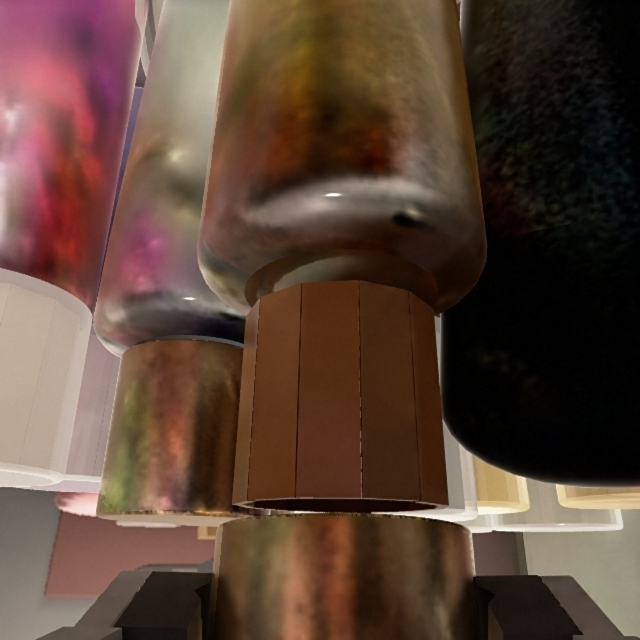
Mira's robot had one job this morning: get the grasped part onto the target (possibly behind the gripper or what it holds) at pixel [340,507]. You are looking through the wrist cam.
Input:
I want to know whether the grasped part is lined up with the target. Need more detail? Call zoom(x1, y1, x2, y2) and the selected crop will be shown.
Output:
zoom(130, 260, 510, 640)
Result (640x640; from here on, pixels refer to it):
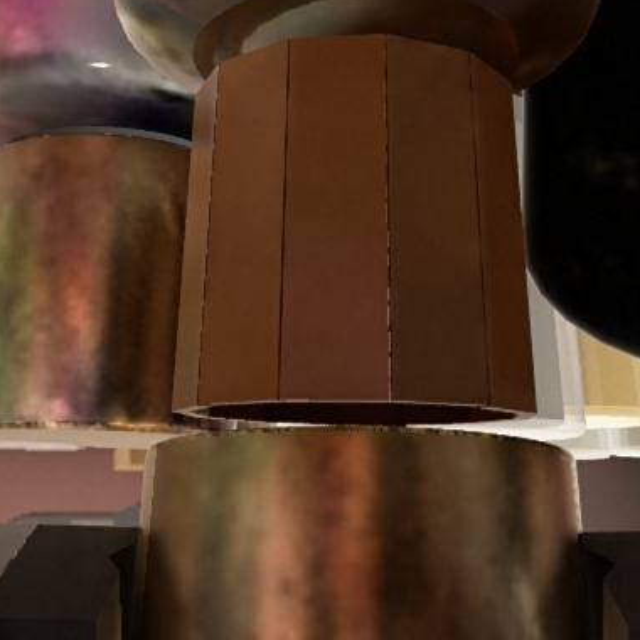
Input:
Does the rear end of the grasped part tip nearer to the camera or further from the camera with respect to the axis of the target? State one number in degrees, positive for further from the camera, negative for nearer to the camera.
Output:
-5.3
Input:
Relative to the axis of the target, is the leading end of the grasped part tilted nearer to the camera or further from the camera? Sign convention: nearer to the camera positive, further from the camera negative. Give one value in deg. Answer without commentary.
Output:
-5.3
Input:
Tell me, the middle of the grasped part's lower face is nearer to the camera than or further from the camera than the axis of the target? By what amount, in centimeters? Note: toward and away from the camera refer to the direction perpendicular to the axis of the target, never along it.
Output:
Hard to tell from this view: somewhere between 0.50 cm nearer and 0.60 cm further. I'd look again from closer, or from another side.
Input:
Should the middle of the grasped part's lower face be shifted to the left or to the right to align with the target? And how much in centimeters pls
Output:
0.03 cm left
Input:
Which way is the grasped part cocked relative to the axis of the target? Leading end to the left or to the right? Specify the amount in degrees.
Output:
0.3 degrees right
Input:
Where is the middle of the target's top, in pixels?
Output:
[354, 417]
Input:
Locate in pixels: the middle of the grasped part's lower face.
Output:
[358, 457]
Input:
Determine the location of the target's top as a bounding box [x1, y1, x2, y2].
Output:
[174, 402, 535, 427]
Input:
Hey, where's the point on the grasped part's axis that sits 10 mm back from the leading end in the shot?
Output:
[359, 576]
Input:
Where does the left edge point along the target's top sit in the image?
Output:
[175, 416]
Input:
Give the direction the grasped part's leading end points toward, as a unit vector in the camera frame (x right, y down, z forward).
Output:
[0.02, -0.88, 0.48]
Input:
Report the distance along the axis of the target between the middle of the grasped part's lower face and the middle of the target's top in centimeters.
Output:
0.35 cm
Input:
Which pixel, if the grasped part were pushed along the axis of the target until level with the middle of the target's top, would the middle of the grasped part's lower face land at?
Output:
[358, 418]
